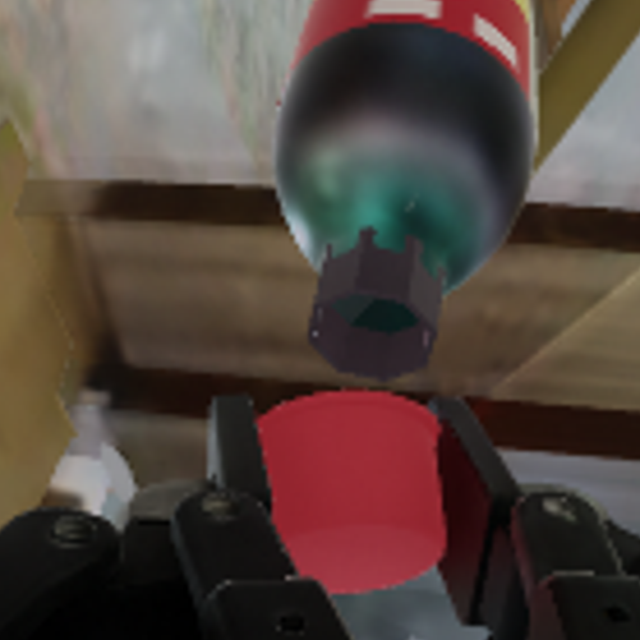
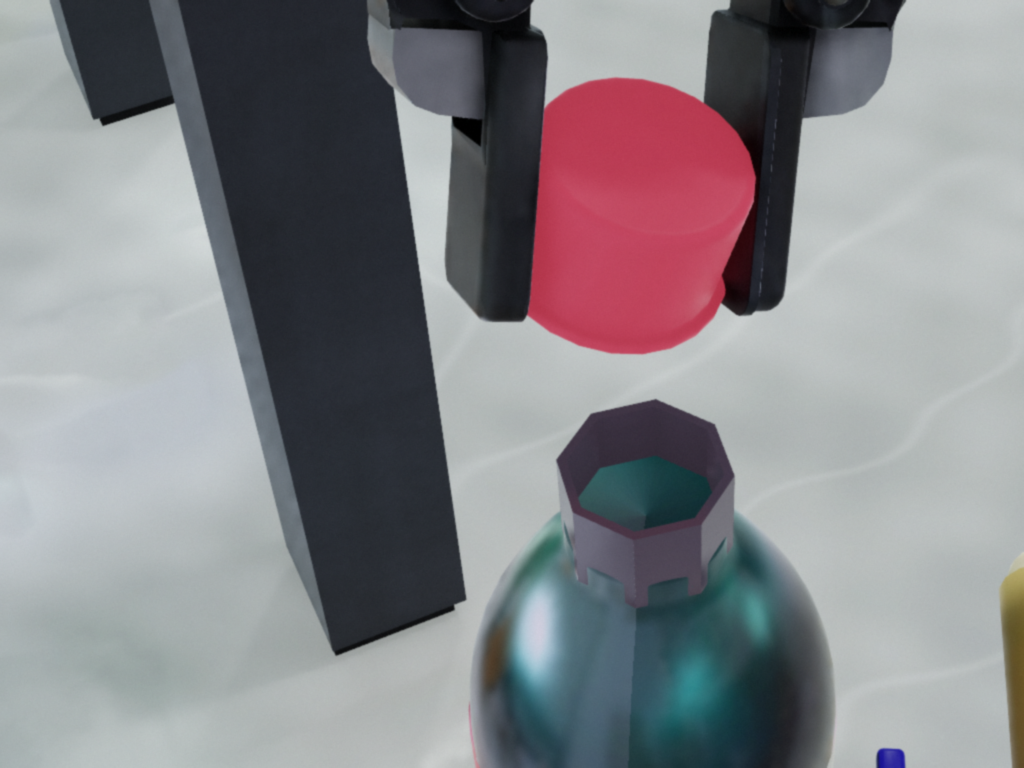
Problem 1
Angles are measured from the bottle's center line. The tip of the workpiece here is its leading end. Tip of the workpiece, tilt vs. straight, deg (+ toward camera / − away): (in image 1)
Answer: 7.1°
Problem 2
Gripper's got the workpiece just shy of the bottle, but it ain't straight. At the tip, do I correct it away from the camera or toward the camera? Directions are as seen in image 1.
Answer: Away
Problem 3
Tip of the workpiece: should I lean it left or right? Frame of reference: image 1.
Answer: Right.
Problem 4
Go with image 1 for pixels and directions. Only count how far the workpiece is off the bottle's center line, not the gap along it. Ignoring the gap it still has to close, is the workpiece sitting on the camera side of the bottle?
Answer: Yes
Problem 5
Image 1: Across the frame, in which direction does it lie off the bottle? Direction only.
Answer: left
